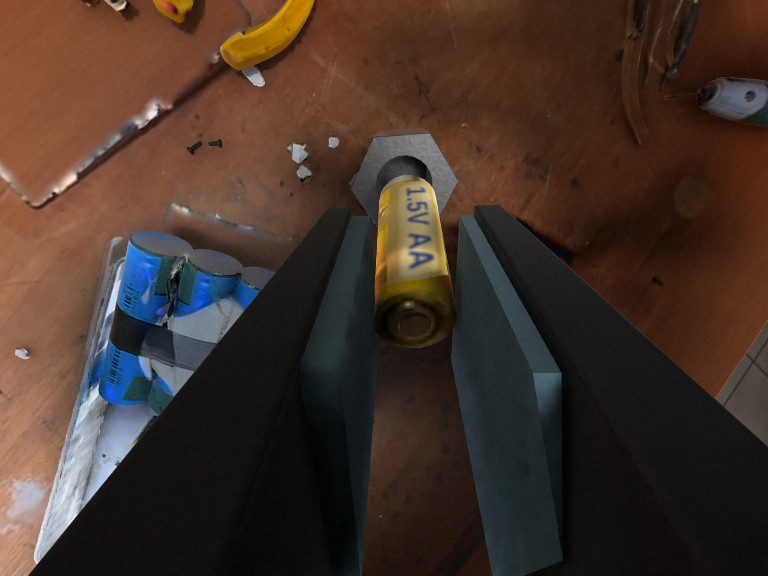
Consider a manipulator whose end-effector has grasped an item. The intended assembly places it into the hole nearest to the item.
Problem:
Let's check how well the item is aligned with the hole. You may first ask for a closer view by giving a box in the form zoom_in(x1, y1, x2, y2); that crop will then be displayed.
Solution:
zoom_in(290, 70, 560, 340)
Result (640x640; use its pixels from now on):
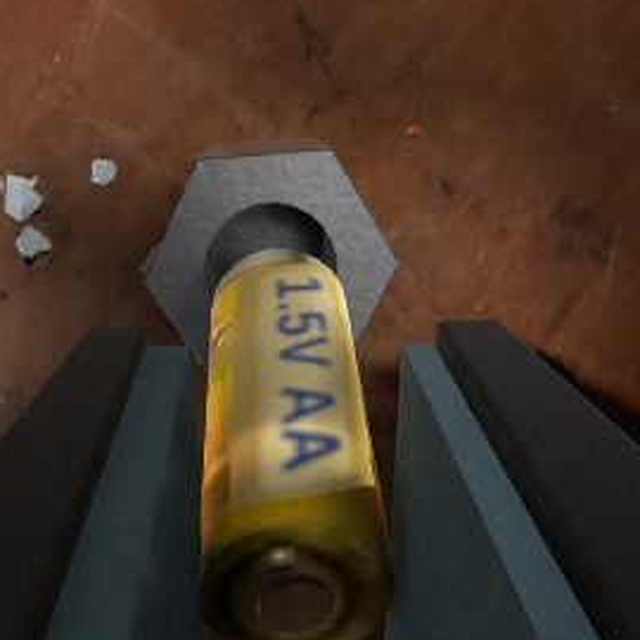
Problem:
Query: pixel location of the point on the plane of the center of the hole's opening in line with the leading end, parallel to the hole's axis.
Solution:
(271, 260)
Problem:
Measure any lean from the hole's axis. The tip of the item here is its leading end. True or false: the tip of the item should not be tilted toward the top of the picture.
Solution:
True
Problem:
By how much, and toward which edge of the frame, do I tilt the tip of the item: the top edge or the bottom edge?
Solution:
16° toward the bottom edge
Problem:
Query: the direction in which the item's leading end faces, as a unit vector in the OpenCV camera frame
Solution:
[0.02, -0.64, 0.77]
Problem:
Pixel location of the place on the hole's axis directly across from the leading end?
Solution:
(277, 324)
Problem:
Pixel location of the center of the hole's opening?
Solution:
(270, 272)
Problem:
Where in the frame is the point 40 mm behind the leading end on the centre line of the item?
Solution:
(294, 559)
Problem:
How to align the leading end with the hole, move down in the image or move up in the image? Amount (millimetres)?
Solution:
Down, 2 mm
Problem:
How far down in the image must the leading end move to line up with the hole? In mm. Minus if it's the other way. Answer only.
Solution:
2
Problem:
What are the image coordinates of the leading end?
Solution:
(278, 309)
